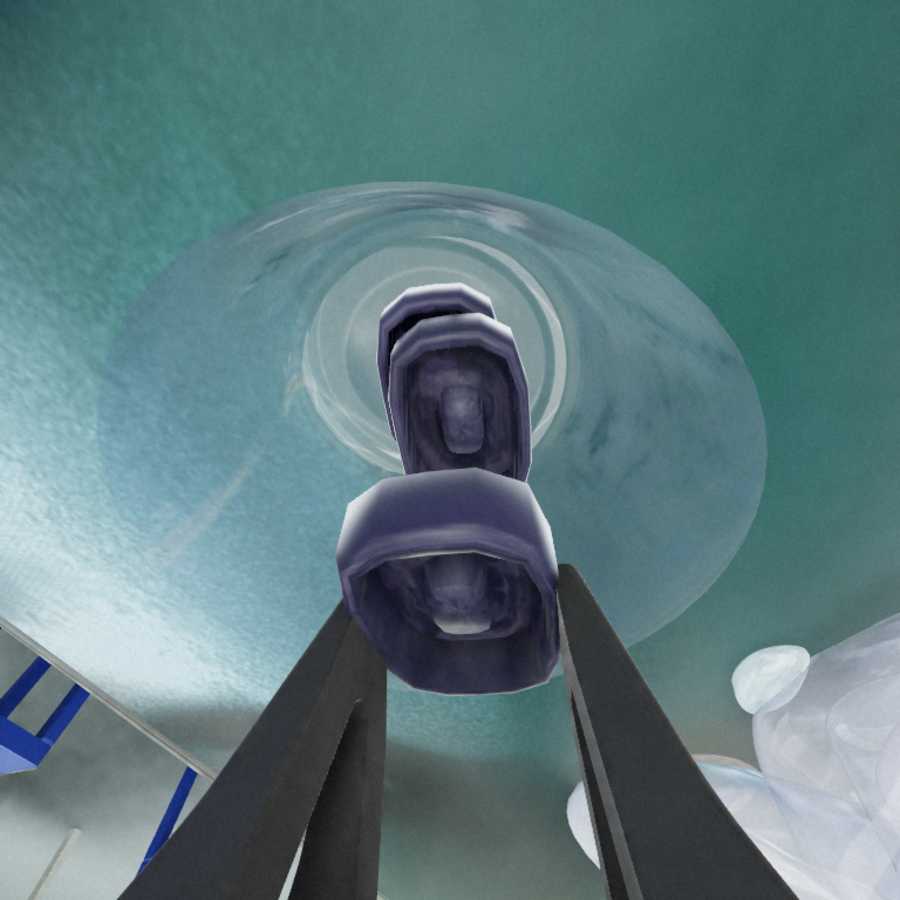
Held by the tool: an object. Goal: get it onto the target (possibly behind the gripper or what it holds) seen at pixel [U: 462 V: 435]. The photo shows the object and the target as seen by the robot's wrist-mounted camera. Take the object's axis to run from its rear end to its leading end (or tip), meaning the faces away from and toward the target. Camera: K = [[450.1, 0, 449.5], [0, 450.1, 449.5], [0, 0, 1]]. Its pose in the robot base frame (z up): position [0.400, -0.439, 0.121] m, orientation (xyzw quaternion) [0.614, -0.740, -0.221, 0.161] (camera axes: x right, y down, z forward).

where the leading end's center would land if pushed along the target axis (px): (462, 460)
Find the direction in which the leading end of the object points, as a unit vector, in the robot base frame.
[0.17, -0.02, -0.99]
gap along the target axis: 33.6 mm
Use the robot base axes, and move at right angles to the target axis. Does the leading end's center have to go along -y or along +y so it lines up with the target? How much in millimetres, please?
-y, 1.2 mm
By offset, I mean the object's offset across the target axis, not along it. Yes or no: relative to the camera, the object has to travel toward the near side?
Yes
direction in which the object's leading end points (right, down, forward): [0.02, -0.66, 0.75]
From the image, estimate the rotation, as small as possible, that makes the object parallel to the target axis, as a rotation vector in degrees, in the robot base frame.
[1, 10, 0]
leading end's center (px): (460, 564)
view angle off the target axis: 30°
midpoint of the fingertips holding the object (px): (460, 596)
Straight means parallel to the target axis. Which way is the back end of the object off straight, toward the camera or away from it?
Away from the camera, by 10°.
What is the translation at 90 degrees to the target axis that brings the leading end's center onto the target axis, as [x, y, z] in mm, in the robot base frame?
[6.7, -1.2, 0.0]
